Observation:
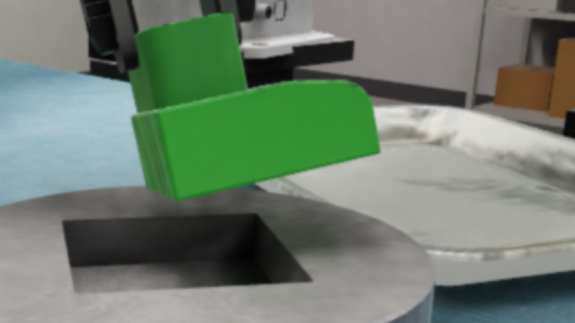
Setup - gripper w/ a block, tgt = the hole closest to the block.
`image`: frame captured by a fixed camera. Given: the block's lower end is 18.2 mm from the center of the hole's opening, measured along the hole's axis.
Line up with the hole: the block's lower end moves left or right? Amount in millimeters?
23.7 mm left

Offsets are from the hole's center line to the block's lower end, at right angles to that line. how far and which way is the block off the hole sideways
23.7 mm right

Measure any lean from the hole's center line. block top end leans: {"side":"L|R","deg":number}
{"side":"L","deg":13}

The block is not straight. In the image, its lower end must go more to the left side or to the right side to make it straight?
left

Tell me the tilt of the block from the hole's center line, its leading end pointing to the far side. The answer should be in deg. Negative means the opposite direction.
-9

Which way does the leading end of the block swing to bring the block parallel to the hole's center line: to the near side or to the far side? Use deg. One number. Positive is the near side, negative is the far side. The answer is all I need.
-9

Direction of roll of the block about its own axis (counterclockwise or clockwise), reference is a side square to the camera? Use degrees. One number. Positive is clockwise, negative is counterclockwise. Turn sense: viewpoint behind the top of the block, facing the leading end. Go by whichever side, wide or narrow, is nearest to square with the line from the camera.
-13

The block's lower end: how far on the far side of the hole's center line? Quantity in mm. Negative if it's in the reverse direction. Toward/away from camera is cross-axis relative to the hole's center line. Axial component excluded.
24.2

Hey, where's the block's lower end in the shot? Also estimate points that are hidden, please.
(254, 173)

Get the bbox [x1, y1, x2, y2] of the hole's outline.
[61, 213, 314, 294]

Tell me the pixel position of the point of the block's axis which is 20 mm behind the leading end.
(241, 111)

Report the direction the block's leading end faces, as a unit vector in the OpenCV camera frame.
[0.21, 0.95, 0.21]

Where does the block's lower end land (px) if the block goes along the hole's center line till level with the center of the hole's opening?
(252, 227)

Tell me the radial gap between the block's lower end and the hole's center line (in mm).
33.9
